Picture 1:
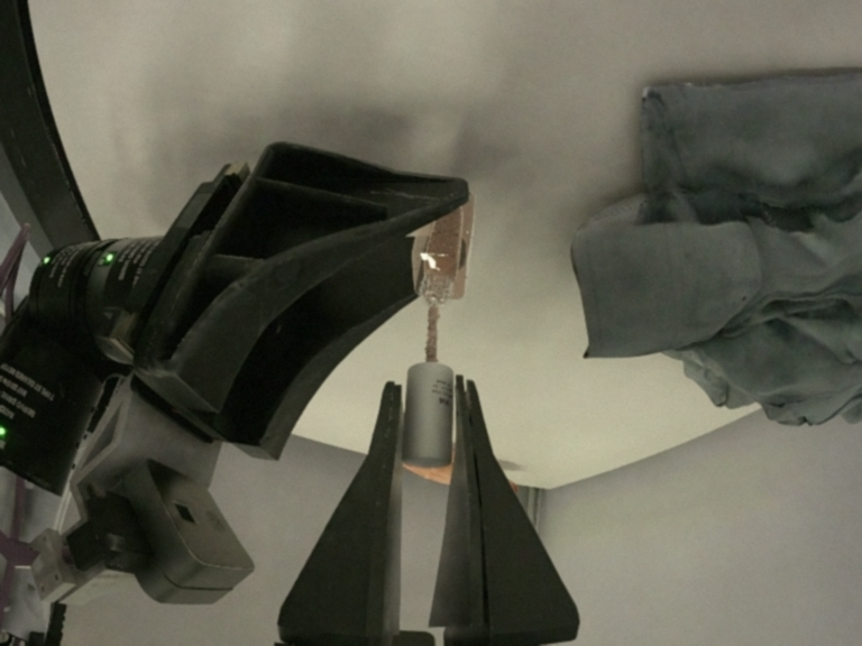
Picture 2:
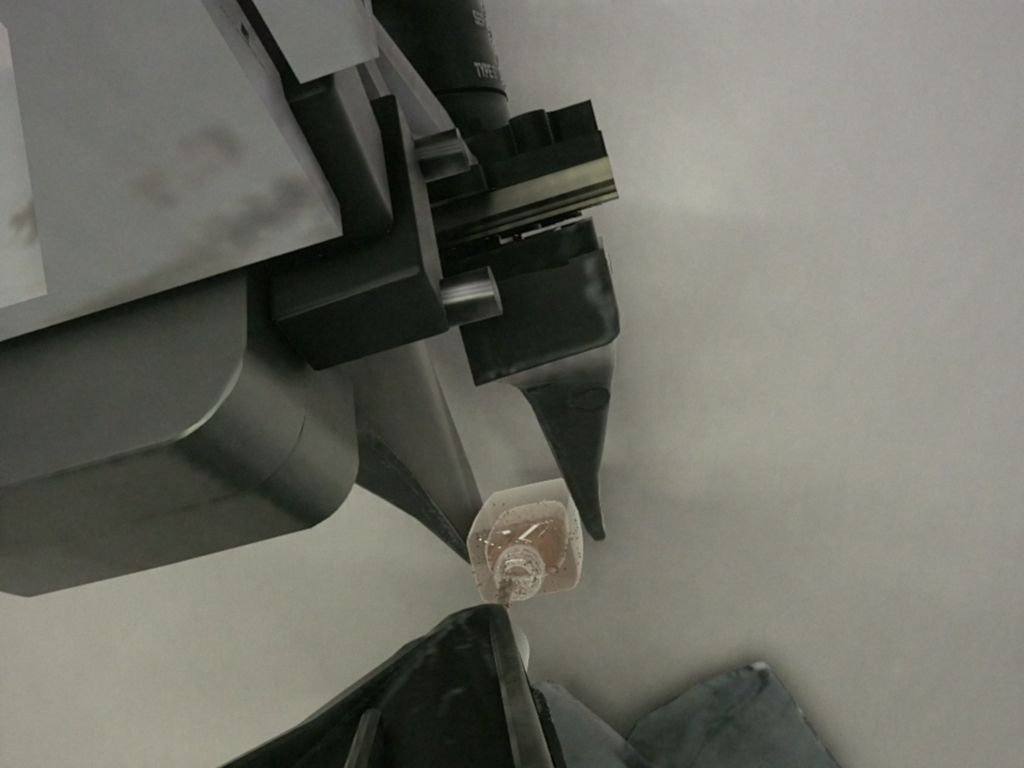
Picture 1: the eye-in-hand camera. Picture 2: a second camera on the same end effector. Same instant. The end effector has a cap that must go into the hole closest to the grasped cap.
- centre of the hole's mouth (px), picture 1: (434, 300)
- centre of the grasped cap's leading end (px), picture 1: (433, 307)
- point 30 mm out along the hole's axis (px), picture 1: (420, 378)
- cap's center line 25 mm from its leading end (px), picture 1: (430, 372)
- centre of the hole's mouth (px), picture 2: (517, 579)
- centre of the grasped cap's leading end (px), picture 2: (508, 583)
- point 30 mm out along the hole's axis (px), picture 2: (498, 643)
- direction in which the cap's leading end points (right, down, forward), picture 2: [0.11, -0.26, 0.96]
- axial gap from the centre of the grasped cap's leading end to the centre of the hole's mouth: 1.3 mm
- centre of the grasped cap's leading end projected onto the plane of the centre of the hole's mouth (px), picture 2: (509, 581)
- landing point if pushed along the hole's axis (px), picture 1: (434, 304)
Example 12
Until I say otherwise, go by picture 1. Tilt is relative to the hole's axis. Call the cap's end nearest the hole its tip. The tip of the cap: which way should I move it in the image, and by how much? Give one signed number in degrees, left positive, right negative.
-6°
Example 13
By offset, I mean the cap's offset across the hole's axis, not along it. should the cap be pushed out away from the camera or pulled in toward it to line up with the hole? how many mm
pulled in toward the camera, 1.9 mm
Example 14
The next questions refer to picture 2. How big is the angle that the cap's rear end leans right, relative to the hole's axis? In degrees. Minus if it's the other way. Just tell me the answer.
3
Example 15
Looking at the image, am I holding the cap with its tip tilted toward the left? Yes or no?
Yes
